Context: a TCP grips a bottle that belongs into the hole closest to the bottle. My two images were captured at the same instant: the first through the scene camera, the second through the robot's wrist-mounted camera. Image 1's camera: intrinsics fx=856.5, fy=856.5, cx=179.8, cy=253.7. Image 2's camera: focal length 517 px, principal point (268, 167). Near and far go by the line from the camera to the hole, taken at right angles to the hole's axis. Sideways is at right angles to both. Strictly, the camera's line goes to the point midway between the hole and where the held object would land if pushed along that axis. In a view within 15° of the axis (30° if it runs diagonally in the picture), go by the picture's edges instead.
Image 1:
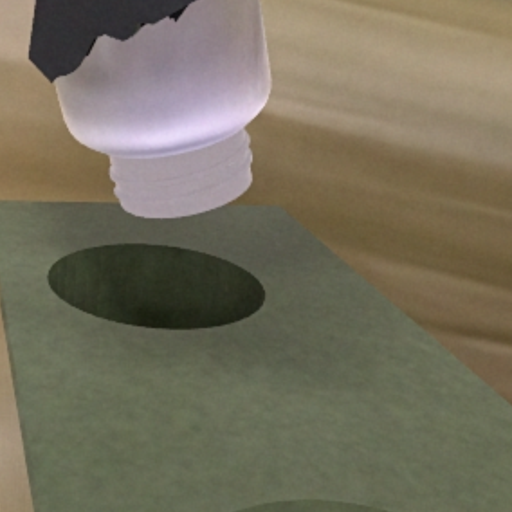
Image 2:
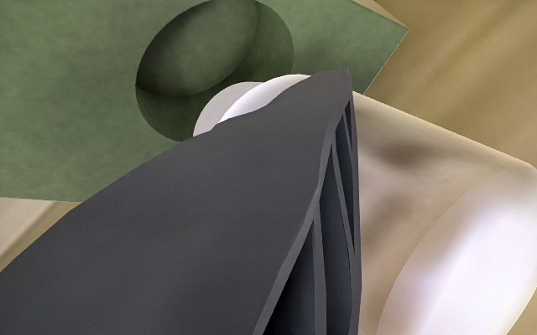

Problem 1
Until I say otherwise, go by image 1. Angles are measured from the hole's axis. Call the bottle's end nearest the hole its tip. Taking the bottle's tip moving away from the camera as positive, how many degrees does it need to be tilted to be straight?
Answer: -7°
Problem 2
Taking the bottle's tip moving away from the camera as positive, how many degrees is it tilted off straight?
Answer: 7°
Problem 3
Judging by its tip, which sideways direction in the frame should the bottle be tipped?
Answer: Left
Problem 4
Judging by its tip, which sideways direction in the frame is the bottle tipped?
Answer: Right
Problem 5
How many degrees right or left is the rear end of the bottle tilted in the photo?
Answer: 16° left.
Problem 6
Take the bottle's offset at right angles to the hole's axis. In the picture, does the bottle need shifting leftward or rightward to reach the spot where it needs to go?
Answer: It needs shifting leftward.
